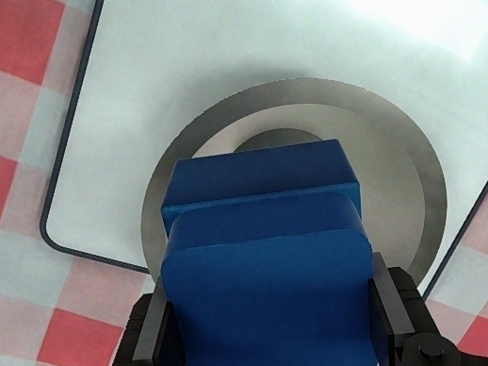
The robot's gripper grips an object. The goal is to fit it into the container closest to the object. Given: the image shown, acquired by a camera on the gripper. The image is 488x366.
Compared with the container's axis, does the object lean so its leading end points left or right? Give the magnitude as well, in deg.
right, 5°
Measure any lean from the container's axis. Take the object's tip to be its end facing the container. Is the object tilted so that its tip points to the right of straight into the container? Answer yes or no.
yes
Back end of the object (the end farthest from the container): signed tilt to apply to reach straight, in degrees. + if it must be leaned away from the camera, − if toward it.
-2°
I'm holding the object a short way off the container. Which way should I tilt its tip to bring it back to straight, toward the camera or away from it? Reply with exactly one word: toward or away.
away
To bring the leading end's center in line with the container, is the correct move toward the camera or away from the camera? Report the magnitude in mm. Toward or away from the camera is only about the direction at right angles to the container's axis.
away, 15.8 mm
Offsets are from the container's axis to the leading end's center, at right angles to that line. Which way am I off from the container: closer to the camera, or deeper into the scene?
Closer to the camera.
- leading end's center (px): (266, 218)
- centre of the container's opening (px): (297, 231)
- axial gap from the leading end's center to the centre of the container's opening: 9.1 mm
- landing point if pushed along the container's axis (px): (264, 208)
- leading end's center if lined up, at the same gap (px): (301, 242)
